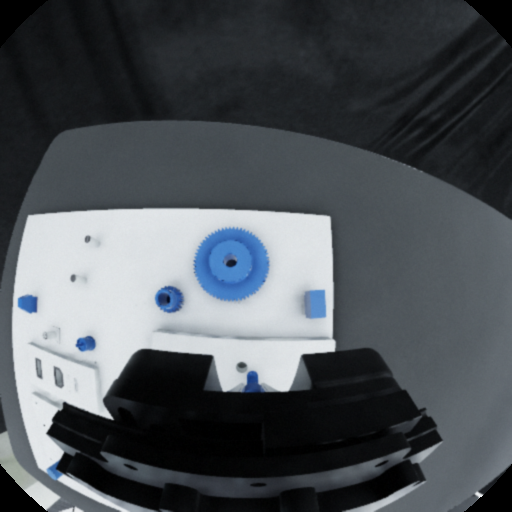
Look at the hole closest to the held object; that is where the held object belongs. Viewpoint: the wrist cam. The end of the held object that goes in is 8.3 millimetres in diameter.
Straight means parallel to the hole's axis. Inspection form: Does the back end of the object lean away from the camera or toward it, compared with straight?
The back end leans 15.1° away from the camera.

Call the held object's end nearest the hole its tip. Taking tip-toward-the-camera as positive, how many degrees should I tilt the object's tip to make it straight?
-15.1 degrees

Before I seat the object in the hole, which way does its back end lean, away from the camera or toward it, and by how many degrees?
Away from the camera, by 15.1 degrees.

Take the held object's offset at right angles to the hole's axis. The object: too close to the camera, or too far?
Too far

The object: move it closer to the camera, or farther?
Closer

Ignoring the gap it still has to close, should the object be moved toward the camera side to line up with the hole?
Yes

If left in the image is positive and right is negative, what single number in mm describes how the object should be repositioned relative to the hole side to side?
+8.2 mm

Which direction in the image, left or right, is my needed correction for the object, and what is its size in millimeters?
Left, 8.2 mm
